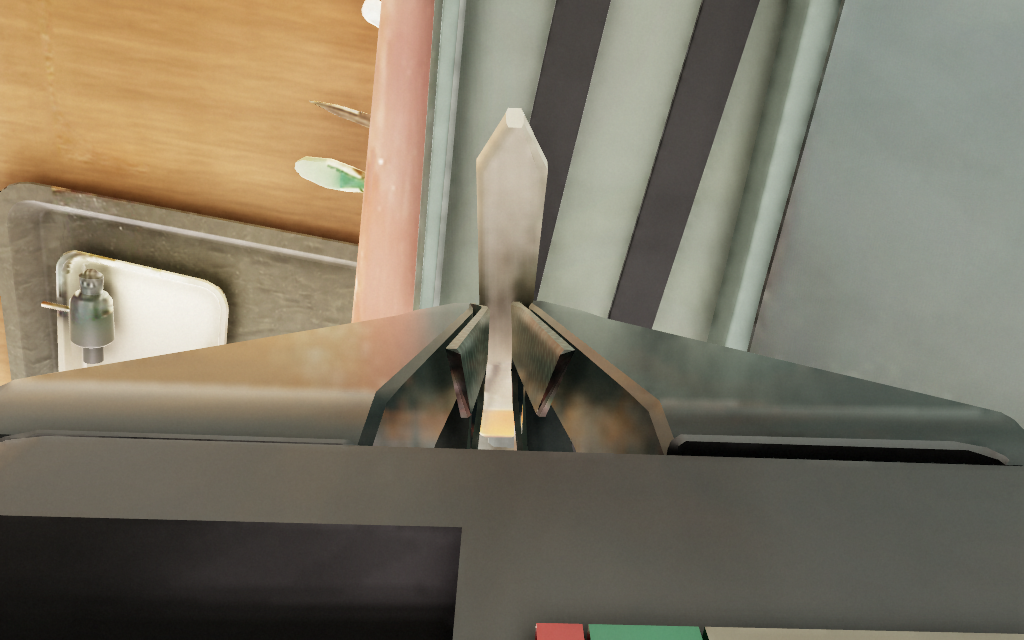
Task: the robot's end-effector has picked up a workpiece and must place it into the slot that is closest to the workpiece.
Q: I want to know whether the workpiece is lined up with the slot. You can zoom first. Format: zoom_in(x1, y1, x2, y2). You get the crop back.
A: zoom_in(380, 300, 550, 470)
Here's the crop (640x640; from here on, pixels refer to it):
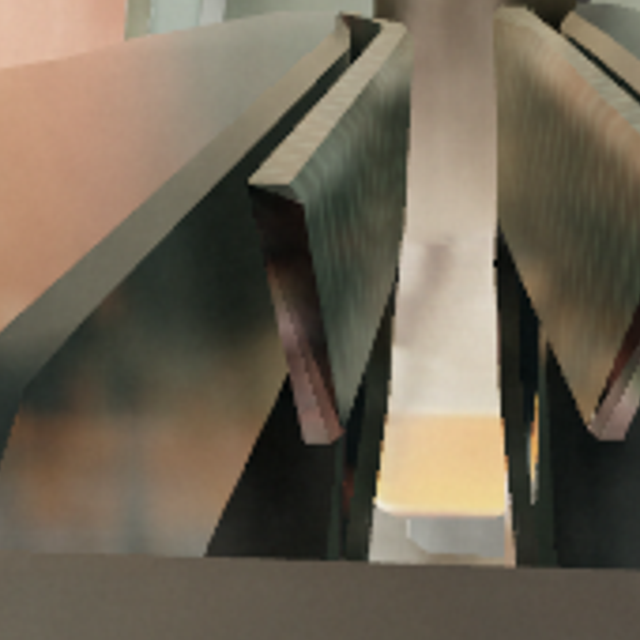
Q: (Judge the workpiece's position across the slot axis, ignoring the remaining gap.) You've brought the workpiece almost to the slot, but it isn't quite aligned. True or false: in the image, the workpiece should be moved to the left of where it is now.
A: False
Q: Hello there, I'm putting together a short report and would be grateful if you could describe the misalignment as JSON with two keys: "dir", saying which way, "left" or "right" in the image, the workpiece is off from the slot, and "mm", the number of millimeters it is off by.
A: {"dir": "left", "mm": 3.0}
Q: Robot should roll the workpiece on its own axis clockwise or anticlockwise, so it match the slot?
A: clockwise
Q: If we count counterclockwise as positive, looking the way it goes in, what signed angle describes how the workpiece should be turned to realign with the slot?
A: -4.1°
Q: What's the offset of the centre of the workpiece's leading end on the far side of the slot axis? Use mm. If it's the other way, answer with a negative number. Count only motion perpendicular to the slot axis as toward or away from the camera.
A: -0.5
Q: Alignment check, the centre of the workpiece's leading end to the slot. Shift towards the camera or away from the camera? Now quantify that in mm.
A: away, 0.5 mm
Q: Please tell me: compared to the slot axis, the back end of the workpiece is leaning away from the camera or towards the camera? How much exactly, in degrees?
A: towards, 6.5°
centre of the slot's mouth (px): [494, 526]
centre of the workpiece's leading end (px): [447, 490]
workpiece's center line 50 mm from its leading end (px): [471, 23]
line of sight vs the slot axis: 29.4°
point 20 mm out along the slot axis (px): [508, 349]
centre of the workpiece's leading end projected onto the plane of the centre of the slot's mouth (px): [445, 530]
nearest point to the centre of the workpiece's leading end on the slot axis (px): [497, 485]
